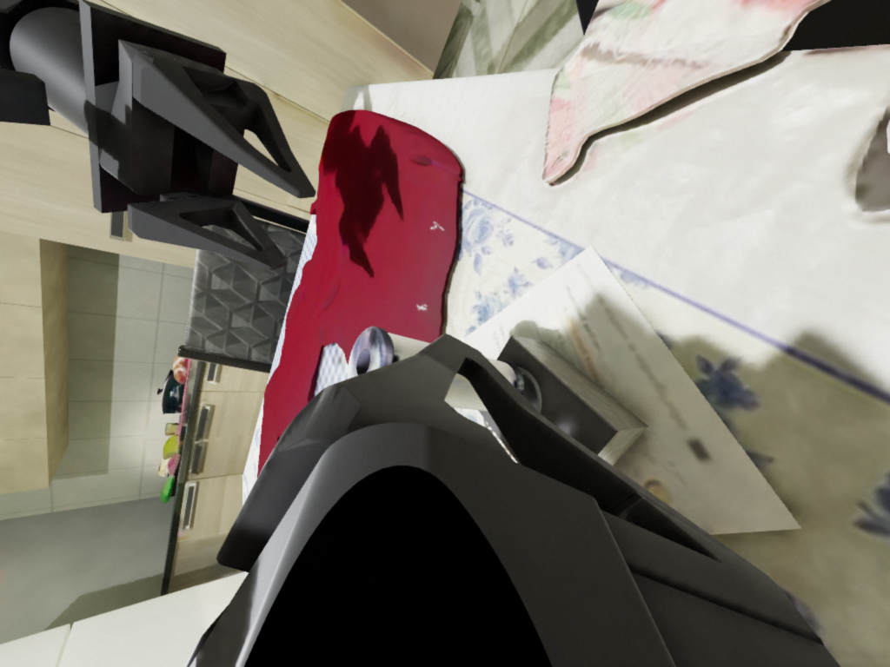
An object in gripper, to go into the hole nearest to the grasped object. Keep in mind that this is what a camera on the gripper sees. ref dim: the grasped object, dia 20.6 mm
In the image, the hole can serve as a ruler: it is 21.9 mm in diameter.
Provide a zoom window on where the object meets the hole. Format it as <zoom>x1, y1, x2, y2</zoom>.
<zoom>330, 230, 600, 500</zoom>
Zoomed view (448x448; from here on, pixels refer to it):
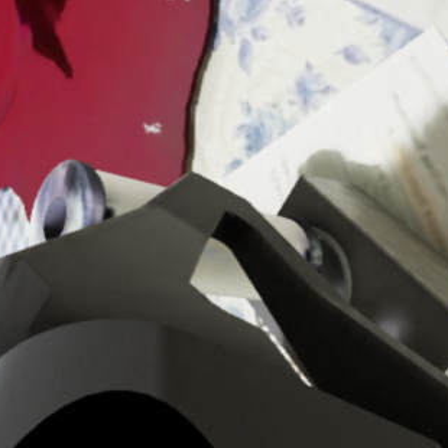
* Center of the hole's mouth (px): (304, 280)
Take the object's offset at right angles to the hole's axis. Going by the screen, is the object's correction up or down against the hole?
The correction is down on the screen.
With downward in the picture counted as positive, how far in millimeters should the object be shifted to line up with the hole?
+4.6 mm
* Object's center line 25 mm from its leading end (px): (208, 246)
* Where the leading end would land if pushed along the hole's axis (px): (293, 260)
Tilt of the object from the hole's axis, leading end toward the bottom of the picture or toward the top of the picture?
Down
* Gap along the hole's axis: 2.4 mm
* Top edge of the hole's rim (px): (302, 232)
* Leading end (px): (287, 260)
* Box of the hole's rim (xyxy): [269, 233, 344, 330]
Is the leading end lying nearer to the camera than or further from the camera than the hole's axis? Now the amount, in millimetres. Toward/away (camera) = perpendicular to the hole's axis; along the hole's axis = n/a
2.9 mm further
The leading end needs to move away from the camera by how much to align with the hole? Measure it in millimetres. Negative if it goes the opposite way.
-2.9
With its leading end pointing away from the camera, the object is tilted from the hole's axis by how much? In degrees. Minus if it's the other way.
1
